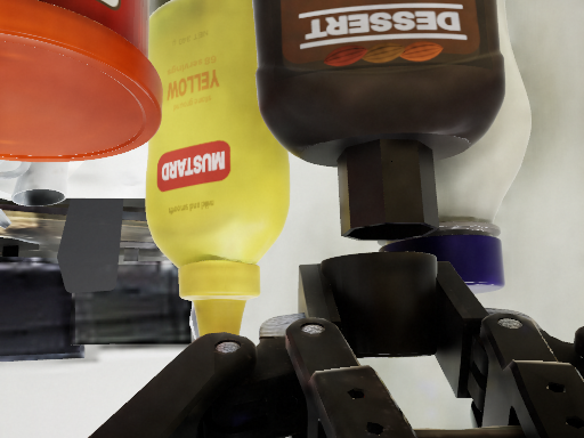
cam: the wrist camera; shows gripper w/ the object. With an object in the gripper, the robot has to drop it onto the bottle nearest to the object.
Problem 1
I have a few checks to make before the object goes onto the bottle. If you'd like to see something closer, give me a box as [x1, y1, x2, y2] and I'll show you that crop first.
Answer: [280, 220, 470, 410]
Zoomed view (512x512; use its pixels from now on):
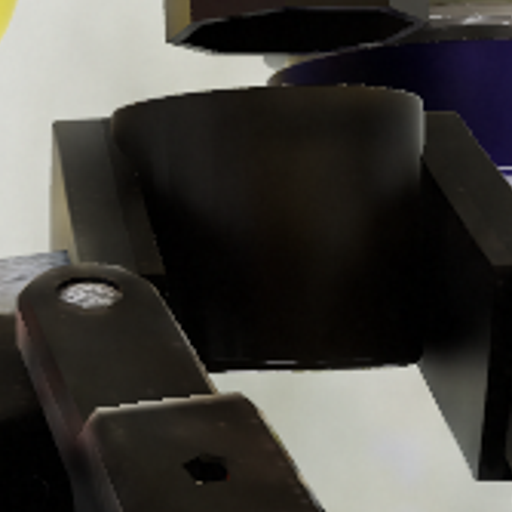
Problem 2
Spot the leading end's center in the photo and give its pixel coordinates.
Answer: x=264, y=107
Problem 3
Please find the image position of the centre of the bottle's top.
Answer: x=296, y=33
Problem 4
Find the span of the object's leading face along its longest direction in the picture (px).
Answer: 311 px
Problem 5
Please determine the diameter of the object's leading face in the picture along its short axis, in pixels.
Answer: 42 px
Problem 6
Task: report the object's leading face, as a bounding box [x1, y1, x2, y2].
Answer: [111, 83, 422, 127]
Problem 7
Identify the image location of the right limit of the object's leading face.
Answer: x=422, y=100
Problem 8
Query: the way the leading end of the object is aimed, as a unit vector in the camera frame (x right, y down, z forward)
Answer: [-0.03, -0.98, 0.21]
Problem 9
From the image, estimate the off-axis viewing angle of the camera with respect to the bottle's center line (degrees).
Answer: 79°
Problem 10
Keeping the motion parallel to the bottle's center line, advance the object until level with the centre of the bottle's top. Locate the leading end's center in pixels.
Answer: x=260, y=44
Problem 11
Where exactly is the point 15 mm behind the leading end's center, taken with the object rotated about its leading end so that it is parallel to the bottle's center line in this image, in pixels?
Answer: x=274, y=254
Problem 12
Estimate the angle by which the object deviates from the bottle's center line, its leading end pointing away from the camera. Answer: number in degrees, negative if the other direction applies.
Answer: -1
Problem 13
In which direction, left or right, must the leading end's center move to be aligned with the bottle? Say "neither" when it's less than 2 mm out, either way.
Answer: right
